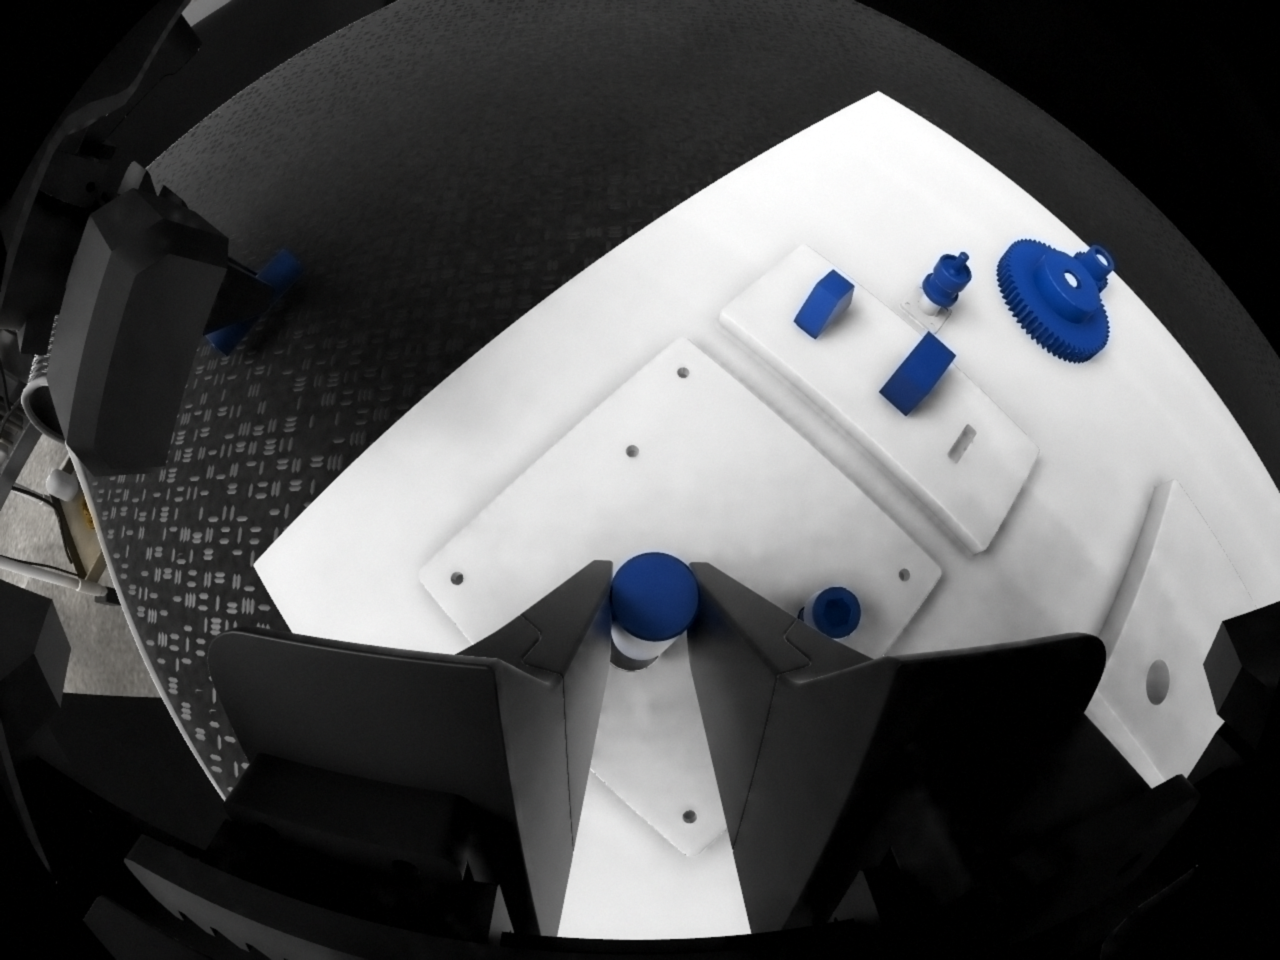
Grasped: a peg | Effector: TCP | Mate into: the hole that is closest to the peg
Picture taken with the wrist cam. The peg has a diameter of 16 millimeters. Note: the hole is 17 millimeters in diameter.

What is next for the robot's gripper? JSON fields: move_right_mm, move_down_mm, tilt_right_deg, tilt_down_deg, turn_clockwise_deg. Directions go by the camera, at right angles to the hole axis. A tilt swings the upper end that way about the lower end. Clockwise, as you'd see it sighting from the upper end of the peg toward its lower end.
{"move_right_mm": -2.7, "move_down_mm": 2.4, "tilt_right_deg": -2, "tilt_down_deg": 4, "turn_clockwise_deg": 0}

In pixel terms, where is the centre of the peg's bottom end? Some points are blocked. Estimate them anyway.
[641, 630]

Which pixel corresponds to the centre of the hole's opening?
[631, 639]

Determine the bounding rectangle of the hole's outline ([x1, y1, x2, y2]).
[599, 607, 664, 671]

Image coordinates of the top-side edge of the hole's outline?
[631, 606]

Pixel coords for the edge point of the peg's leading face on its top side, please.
[641, 600]

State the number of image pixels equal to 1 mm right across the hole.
3.8

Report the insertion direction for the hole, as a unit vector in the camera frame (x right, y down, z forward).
[0.00, 0.32, 0.95]

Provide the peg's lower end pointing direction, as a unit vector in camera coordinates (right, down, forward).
[-0.04, 0.39, 0.92]

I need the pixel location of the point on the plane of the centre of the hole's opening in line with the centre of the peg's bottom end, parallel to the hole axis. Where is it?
[641, 630]

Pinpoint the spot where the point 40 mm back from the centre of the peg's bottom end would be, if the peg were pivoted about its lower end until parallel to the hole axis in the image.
[642, 619]
